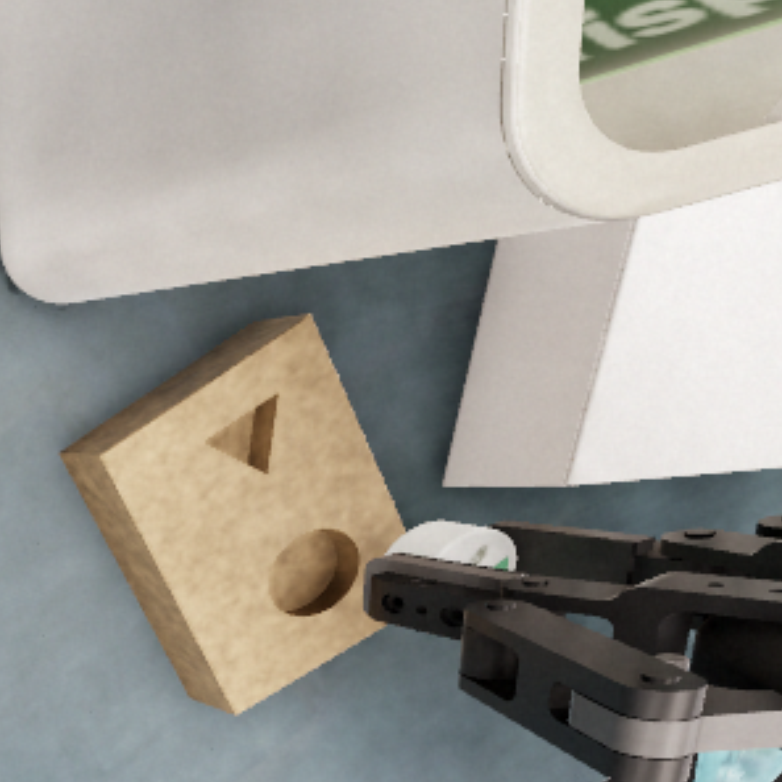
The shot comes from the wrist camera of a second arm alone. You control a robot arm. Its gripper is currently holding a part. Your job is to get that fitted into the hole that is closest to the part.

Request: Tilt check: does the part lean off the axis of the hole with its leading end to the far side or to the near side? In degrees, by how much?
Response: near side, 4°
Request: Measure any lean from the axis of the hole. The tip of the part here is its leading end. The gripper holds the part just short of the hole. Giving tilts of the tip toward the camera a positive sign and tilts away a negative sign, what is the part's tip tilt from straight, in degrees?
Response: +4°
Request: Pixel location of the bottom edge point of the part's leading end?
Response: (397, 611)
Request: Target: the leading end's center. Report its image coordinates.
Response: (421, 567)
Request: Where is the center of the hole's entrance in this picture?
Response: (313, 573)
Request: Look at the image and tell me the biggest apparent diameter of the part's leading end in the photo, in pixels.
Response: 108 px
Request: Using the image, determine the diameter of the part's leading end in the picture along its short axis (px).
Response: 72 px
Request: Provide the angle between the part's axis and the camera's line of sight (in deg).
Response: 53°
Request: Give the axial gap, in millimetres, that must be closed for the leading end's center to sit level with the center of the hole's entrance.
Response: 32.3 mm
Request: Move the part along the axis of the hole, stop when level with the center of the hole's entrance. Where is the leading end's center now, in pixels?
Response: (325, 553)
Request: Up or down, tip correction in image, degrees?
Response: Down 3°
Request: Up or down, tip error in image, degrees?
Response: Up 3°
